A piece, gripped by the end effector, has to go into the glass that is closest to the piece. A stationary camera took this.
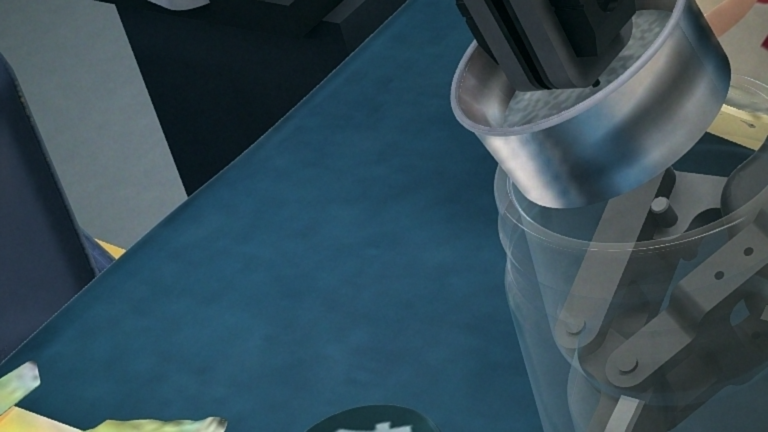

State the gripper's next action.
Swing the piece's top 18° to the right, pivoting on its lower end. Shift the piece 3.5 mm to the right. Then slide it straight in.
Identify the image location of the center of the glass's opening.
(646, 155)
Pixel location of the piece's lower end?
(620, 119)
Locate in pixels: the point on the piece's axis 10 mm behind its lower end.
(595, 82)
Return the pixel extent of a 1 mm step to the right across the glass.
5.2
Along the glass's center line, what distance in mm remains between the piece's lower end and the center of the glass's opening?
8.4 mm
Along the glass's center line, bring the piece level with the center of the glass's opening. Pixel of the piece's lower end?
(628, 154)
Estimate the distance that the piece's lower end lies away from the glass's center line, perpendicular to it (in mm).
3.9 mm
